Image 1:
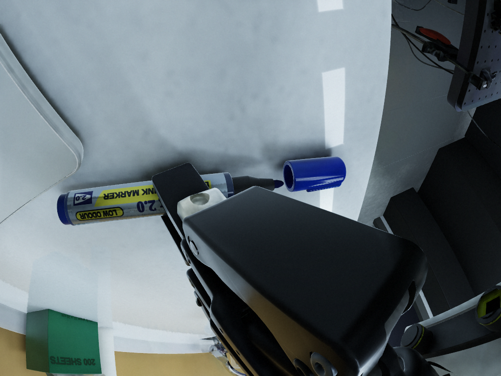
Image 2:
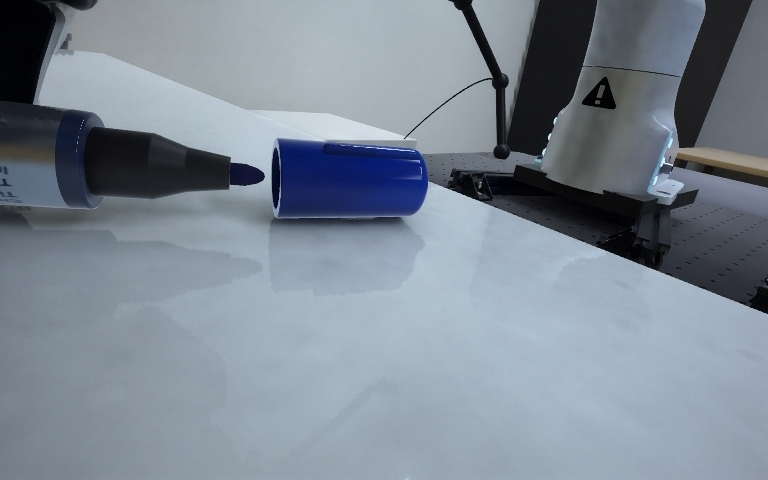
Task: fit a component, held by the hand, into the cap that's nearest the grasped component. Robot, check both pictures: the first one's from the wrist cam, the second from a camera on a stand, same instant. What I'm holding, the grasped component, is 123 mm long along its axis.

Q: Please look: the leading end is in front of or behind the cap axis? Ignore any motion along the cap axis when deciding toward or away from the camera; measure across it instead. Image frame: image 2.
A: in front

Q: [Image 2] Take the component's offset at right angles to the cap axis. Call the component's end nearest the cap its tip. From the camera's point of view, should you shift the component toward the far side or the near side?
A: The far side

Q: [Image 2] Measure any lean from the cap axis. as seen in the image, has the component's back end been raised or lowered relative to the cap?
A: it's been raised.

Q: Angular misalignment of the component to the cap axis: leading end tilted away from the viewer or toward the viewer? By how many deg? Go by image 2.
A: 4° toward

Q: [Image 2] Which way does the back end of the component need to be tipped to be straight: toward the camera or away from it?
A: The back end needs to be tipped toward the camera.
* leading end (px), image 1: (283, 183)
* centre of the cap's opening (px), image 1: (288, 176)
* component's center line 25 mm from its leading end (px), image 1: (240, 188)
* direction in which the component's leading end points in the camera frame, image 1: [0.95, -0.11, 0.29]
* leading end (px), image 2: (265, 176)
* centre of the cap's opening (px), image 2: (275, 178)
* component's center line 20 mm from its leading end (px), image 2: (160, 167)
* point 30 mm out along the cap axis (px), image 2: (119, 173)
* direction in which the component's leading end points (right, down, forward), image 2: [0.95, 0.05, 0.31]
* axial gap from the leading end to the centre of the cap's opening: 2.7 mm
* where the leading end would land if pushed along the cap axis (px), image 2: (278, 177)
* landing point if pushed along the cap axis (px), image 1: (288, 182)
